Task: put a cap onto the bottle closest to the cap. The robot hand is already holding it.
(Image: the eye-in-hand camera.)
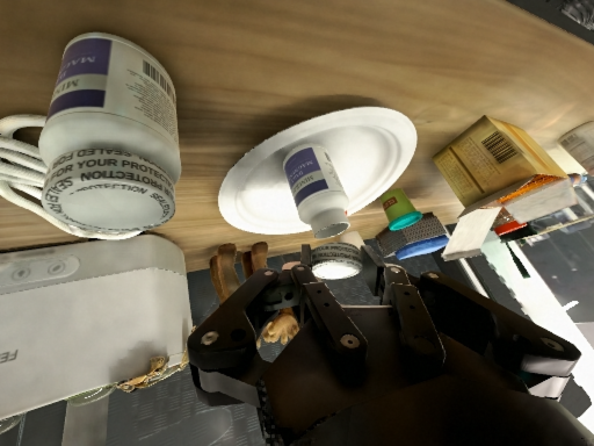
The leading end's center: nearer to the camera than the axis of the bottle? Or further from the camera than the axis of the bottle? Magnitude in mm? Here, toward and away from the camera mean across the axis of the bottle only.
Unclear from this view: probably between 6 mm nearer and 8 mm further. I'd look again from closer, or from another side.
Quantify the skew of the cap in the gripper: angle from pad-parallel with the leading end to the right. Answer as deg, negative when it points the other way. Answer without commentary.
-1
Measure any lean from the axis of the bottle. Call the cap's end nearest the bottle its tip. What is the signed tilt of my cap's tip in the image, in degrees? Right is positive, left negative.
12°
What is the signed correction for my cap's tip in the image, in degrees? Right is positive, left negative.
-12°
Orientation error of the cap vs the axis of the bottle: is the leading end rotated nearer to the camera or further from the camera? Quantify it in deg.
Further, 14 degrees
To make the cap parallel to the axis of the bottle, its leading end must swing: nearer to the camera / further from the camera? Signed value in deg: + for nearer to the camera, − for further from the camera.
14
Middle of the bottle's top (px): [332, 231]
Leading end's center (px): [334, 252]
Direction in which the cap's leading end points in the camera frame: [-0.01, -0.83, 0.56]
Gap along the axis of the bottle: 19 mm
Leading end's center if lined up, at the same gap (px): [340, 251]
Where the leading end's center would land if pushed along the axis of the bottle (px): [326, 231]
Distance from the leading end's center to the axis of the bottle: 6 mm
